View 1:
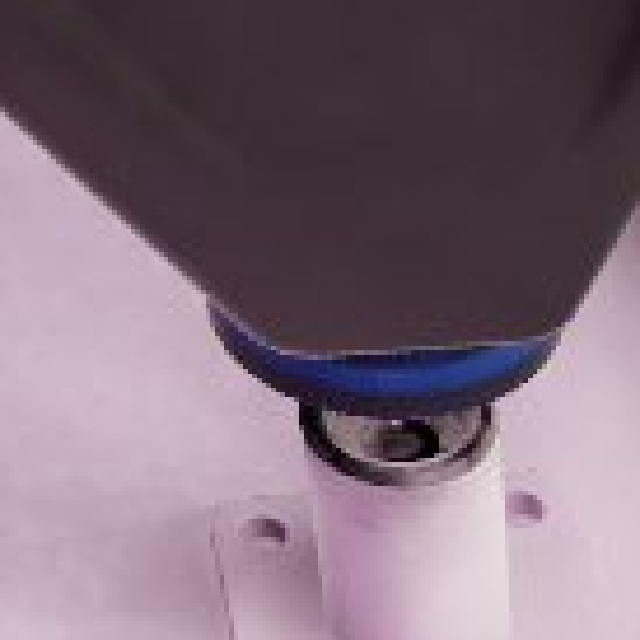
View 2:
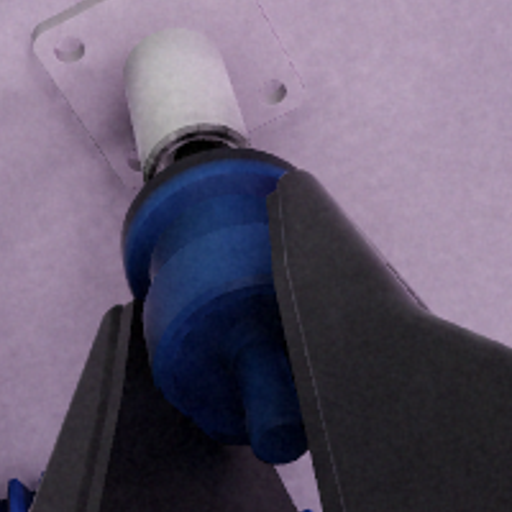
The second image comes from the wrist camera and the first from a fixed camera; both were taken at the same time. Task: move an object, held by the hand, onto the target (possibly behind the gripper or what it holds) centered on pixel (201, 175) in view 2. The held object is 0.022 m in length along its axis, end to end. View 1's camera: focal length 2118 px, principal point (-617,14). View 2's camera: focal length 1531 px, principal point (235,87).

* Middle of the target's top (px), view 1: (396,409)
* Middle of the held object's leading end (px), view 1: (379,305)
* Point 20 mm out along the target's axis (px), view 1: (362,73)
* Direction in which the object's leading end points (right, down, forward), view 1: [0.28, 0.79, 0.55]
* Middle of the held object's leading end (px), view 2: (222,232)
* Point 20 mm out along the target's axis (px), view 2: (250,354)
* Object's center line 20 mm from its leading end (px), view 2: (276,421)
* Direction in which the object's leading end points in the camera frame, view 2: [-0.16, -0.47, 0.87]
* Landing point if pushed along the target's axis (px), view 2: (206,176)
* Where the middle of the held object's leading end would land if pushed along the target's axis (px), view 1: (391,415)

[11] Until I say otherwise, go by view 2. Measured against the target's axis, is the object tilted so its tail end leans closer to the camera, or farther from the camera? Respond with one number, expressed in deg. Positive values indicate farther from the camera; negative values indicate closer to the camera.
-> -3

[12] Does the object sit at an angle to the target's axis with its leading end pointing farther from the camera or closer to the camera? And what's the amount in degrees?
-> Farther, 3 degrees

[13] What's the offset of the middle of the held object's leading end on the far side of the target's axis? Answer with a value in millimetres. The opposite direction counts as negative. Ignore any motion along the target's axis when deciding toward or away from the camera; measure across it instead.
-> 0.2
